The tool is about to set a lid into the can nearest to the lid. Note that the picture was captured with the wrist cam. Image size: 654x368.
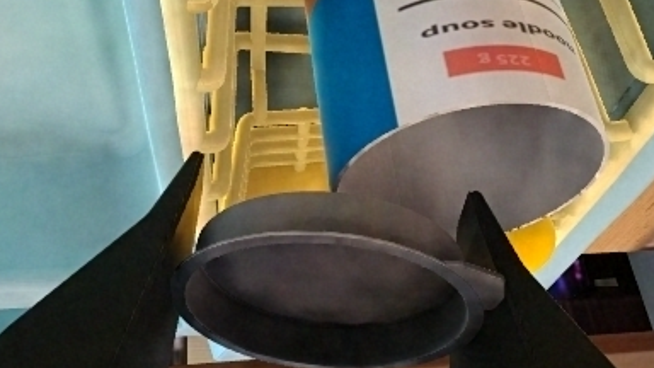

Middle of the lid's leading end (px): (329, 266)
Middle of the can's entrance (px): (467, 184)
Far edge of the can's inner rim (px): (466, 240)
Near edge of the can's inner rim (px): (468, 106)
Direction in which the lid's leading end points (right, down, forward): [0.09, -0.83, 0.55]
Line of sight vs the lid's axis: 62 deg
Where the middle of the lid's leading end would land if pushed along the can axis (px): (322, 210)
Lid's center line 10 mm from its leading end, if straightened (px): (334, 308)
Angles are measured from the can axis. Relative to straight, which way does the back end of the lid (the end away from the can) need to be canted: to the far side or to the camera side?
Far side
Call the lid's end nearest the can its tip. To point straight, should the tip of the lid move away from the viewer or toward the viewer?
toward
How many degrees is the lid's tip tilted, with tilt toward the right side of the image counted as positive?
10°
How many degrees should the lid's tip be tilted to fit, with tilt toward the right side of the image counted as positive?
-10°
